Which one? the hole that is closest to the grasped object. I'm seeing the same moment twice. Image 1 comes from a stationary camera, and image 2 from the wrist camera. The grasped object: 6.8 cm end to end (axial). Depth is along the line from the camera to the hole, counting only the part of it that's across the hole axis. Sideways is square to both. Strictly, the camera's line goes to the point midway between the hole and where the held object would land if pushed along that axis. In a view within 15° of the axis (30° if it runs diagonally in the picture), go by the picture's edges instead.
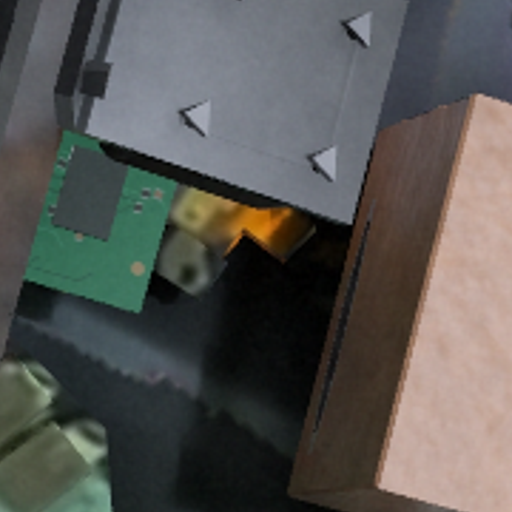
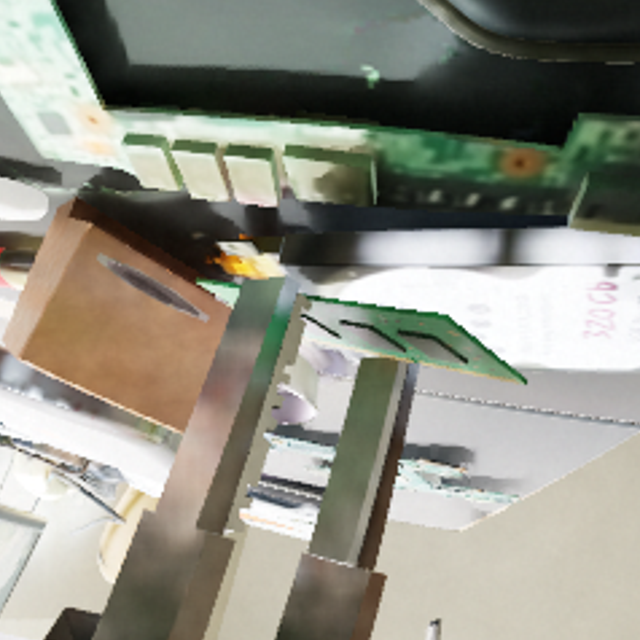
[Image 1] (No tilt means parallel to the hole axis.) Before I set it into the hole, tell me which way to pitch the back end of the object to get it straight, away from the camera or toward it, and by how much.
Toward the camera by 5°

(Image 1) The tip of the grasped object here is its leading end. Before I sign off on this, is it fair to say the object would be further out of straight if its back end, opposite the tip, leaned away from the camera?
Yes

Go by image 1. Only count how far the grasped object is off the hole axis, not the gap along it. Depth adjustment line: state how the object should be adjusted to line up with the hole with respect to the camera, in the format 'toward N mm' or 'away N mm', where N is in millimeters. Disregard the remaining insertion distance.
toward 6 mm
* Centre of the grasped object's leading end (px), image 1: [168, 210]
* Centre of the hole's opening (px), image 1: [342, 325]
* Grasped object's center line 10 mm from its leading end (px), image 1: [98, 189]
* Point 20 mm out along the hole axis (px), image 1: [207, 285]
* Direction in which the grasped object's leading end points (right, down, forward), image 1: [0.91, 0.29, 0.31]
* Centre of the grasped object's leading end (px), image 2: [243, 308]
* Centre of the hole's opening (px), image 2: [155, 289]
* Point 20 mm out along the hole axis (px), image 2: [190, 303]
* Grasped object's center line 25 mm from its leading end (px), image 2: [314, 322]
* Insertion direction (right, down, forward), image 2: [-0.54, -0.09, 0.83]
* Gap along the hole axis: 27 mm
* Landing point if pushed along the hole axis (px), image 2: [190, 289]
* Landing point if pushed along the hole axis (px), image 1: [347, 264]

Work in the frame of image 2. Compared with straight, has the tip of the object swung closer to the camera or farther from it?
closer

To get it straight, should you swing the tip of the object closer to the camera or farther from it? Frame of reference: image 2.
farther
